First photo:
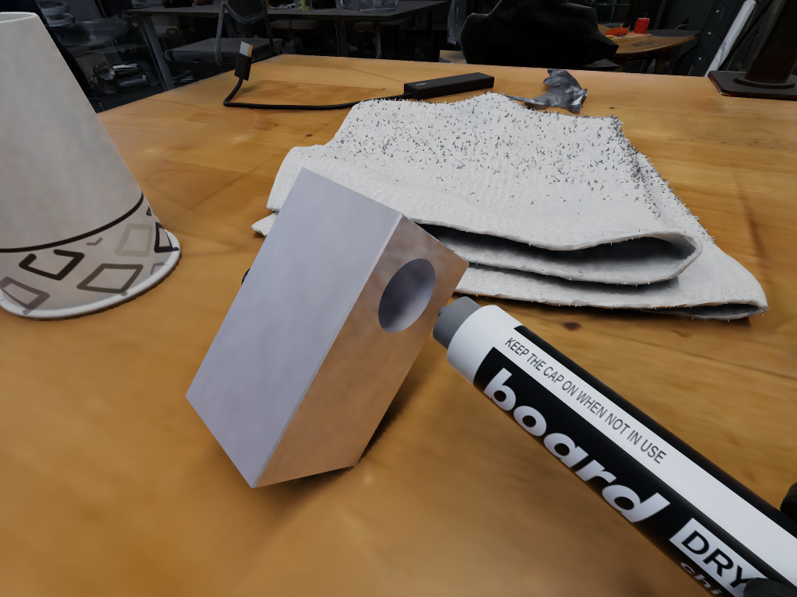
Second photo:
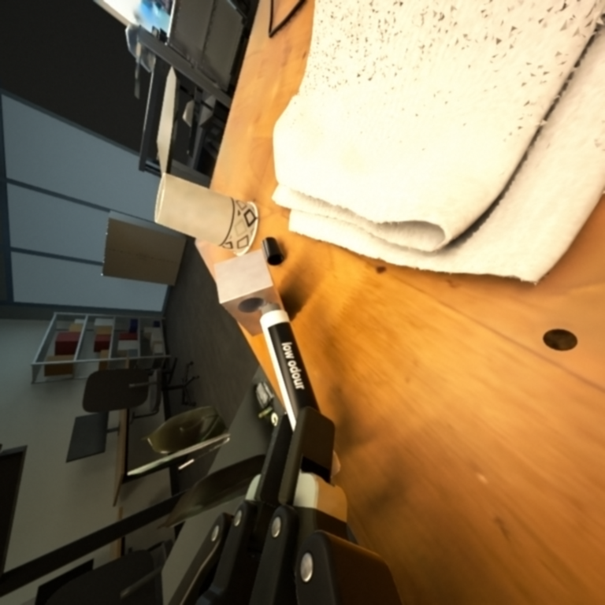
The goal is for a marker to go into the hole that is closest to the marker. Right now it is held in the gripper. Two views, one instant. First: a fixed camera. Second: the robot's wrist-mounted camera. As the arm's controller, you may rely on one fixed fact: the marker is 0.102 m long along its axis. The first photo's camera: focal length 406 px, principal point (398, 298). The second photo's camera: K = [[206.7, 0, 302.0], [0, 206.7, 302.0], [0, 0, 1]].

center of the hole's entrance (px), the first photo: (408, 296)
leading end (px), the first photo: (440, 309)
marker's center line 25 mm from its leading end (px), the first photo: (519, 372)
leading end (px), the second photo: (269, 302)
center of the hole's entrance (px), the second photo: (252, 305)
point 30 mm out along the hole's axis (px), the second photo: (261, 344)
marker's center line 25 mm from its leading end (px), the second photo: (279, 335)
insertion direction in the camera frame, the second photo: [-0.32, -0.81, 0.48]
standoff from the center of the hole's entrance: 3 mm
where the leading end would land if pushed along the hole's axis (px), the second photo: (268, 299)
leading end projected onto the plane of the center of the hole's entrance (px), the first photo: (432, 304)
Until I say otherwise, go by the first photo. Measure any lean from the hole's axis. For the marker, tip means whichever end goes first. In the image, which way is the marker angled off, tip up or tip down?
Tip up
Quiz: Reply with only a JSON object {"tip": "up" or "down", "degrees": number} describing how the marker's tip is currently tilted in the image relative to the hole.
{"tip": "up", "degrees": 7}
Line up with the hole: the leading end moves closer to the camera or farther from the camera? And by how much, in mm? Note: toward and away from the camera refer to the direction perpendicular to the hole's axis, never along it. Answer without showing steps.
12 mm closer
